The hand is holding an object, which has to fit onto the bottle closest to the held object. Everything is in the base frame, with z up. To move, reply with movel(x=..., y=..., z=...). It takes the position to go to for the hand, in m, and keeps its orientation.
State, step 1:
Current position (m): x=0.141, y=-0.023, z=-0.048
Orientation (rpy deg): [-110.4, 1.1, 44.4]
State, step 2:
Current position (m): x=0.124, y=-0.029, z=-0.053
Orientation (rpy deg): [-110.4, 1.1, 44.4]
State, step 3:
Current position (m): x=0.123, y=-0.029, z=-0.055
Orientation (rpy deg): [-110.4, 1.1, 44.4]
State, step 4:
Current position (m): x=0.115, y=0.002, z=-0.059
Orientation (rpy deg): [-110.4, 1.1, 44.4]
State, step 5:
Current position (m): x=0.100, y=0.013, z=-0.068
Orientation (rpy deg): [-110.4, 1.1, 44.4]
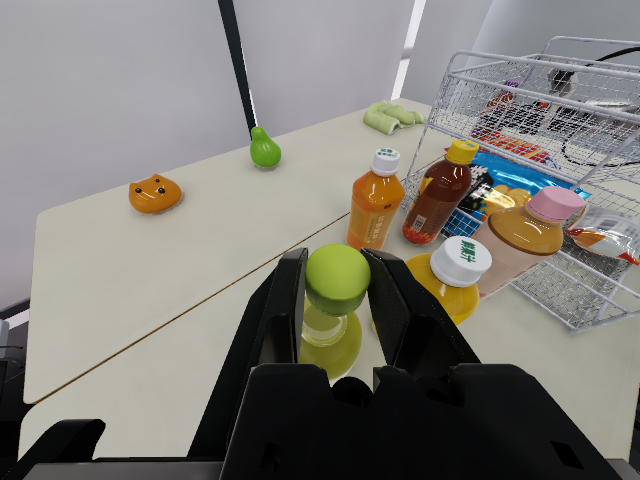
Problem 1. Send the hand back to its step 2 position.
movel(x=0.124, y=-0.029, z=-0.053)
